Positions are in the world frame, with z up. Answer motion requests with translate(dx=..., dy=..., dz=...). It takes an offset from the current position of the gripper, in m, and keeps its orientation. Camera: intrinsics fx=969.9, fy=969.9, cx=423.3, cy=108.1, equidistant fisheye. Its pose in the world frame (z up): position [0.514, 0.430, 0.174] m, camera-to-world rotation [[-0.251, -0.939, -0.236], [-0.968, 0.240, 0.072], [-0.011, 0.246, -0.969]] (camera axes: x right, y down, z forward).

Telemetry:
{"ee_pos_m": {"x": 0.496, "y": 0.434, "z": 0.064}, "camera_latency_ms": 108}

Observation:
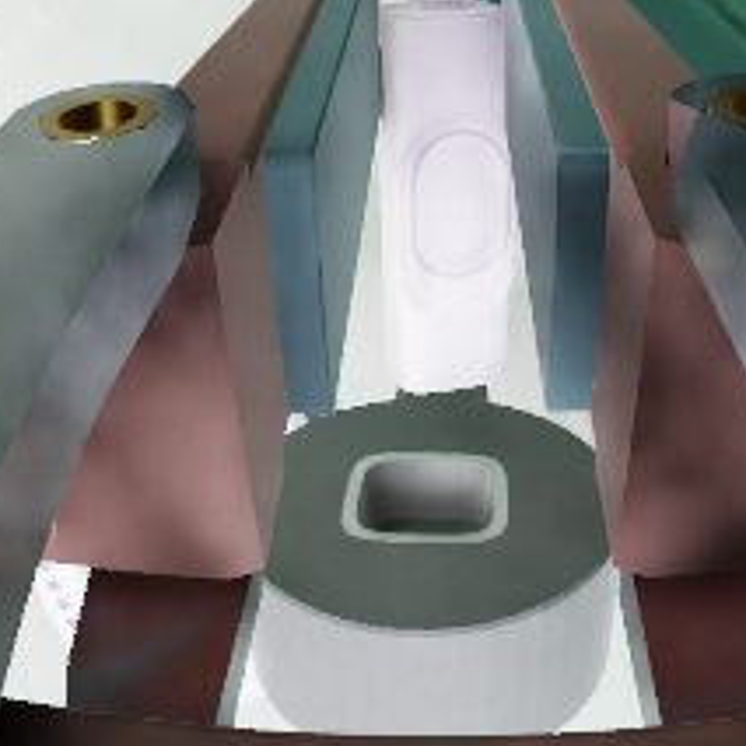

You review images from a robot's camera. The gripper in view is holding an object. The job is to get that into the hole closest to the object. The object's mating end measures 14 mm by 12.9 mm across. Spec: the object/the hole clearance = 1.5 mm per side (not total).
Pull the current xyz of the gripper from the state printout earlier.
{"x": 0.496, "y": 0.434, "z": 0.064}
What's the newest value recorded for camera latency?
108 ms
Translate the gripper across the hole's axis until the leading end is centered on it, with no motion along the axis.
translate(dx=0.001, dy=0.003, dz=0.009)
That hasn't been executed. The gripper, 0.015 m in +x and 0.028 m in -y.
translate(dx=0.015, dy=-0.028, dz=0.000)
